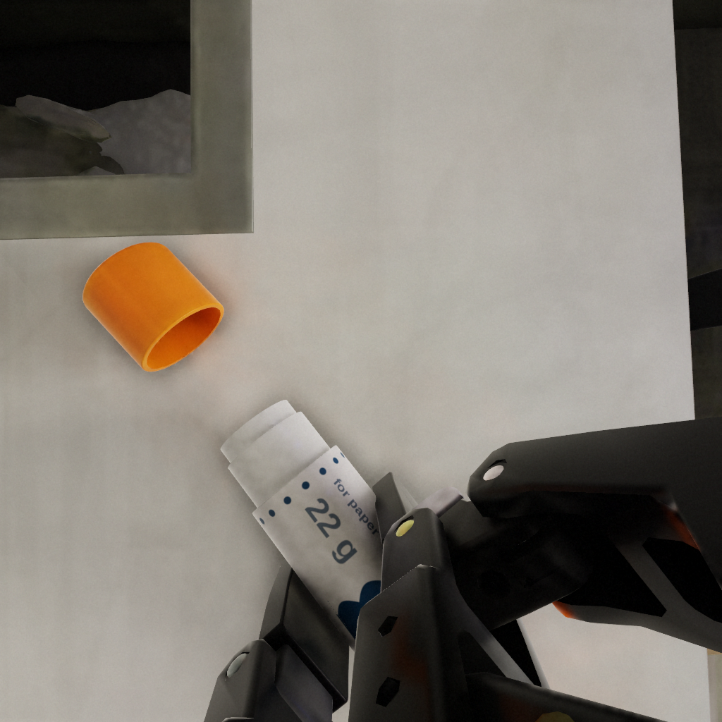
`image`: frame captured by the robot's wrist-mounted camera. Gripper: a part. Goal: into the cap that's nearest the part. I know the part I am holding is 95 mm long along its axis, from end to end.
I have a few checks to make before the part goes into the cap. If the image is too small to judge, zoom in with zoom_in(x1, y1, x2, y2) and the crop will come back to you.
zoom_in(60, 210, 510, 660)
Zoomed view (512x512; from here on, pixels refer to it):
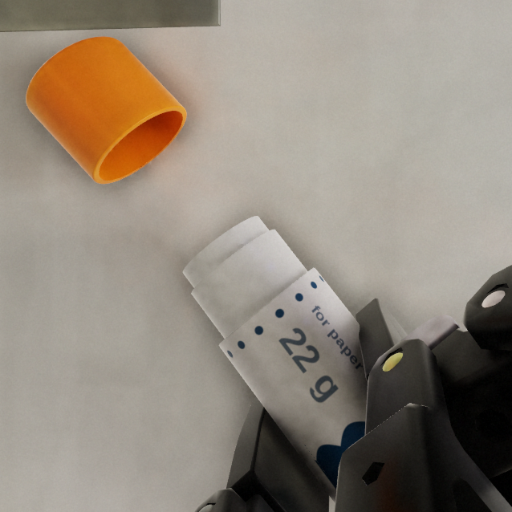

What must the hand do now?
Tilt the part's tail end 5° right and 4° to the far side, pivoting on its leading end. Move the part 2.2 mm right and 3.9 mm to the far side. Then push it straight in.

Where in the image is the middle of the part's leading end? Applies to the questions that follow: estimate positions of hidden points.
[222, 244]

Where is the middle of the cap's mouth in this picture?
[142, 146]

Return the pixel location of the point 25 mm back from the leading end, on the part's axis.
[287, 330]

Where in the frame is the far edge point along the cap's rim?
[153, 157]

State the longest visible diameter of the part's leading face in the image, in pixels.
94

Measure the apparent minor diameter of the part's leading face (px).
15

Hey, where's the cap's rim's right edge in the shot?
[182, 114]

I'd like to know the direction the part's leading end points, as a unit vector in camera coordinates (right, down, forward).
[-0.63, -0.77, 0.13]

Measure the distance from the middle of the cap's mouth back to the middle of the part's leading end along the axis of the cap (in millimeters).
31.6

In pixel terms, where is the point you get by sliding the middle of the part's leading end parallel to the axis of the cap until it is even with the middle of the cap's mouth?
[131, 147]

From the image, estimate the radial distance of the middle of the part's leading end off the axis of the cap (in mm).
4.5

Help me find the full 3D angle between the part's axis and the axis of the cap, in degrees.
7
